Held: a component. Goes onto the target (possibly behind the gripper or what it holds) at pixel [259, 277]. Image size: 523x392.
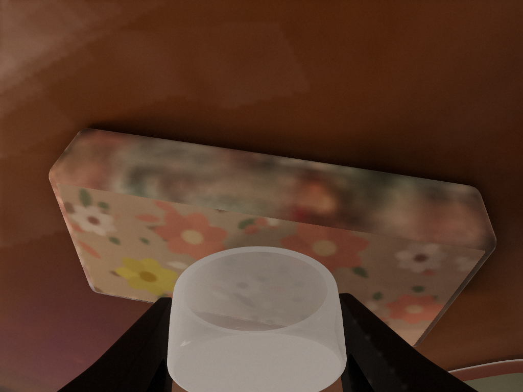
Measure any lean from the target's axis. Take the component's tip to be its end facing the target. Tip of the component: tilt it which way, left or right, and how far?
9° to the right
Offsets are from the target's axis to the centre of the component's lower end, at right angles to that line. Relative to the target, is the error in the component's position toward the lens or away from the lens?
Away from the lens
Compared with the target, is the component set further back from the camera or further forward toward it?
Further back
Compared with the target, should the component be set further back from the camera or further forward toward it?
Further forward
